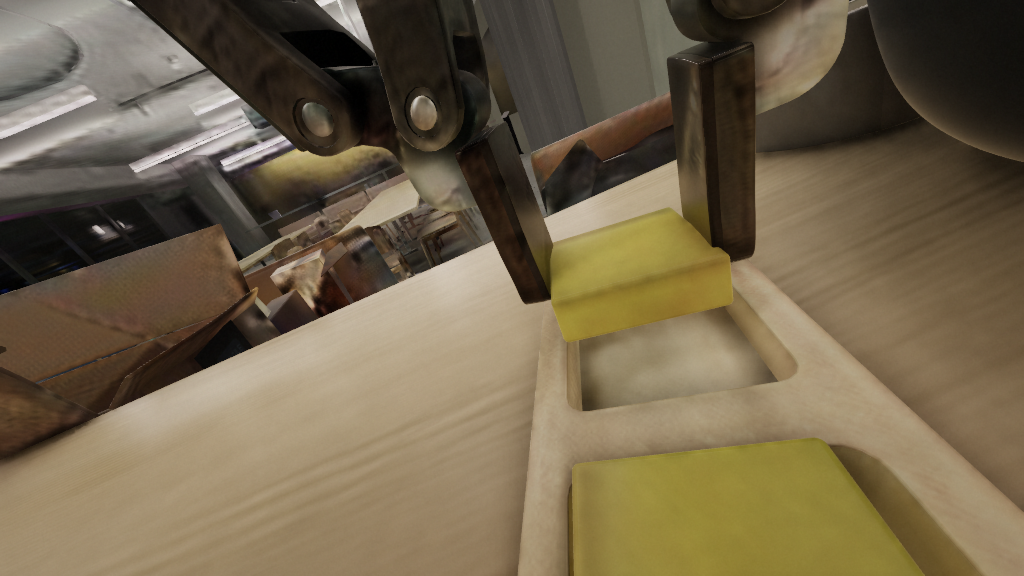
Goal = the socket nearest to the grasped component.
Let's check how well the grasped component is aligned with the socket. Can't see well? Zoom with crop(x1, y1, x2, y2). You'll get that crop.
crop(500, 110, 920, 530)
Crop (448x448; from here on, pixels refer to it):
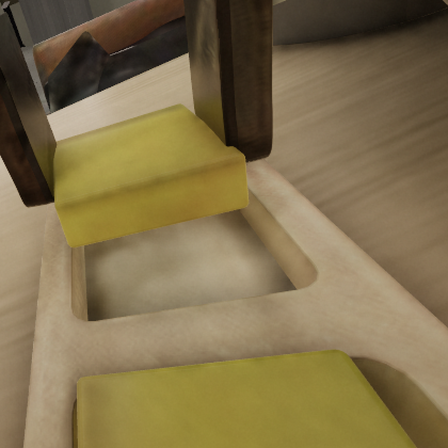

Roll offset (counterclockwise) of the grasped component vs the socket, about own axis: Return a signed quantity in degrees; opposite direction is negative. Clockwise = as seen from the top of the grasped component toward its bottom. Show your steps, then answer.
Across its bottom, its midline runs from (65, 208) to (214, 169)
Matched to the socket, that would run from (65, 206) to (216, 171)
So it's rolled about 3° counterclockwise
=> 3

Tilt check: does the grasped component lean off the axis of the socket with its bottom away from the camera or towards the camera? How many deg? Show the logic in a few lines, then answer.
If it were straight, the grasped component would be seen about 59° from end-on
It's seen about 59° from end-on
Its top leans 59 - 59 = 0°
=> 0 degrees

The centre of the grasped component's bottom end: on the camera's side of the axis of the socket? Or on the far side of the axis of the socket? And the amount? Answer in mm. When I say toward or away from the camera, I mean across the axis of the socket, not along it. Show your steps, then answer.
Bottom at (136, 190), socket at (162, 233)
Gap along the axis ≈ 7.0 mm
Pushed straight in, it lands at (143, 215)
Its miss has a component of 21.8 px away from the camera
Scale that way ≈ 2.76 px/mm
Offset = 21.8 / 2.76 = 7.9 mm
=> 7.9 mm to the far side

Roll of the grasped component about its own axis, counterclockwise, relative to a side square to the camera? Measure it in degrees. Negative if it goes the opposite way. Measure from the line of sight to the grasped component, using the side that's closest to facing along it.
6

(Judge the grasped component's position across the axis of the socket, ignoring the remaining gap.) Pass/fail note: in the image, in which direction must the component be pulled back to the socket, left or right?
Right

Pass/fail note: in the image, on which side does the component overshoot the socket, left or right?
Left

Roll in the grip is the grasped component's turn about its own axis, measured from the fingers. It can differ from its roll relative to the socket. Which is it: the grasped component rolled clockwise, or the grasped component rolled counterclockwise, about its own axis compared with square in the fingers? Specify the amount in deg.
6 degrees counterclockwise

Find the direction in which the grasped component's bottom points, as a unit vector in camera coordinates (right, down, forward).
[0.34, 0.84, 0.43]

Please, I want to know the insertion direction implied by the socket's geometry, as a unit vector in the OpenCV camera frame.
[0.37, 0.83, 0.43]
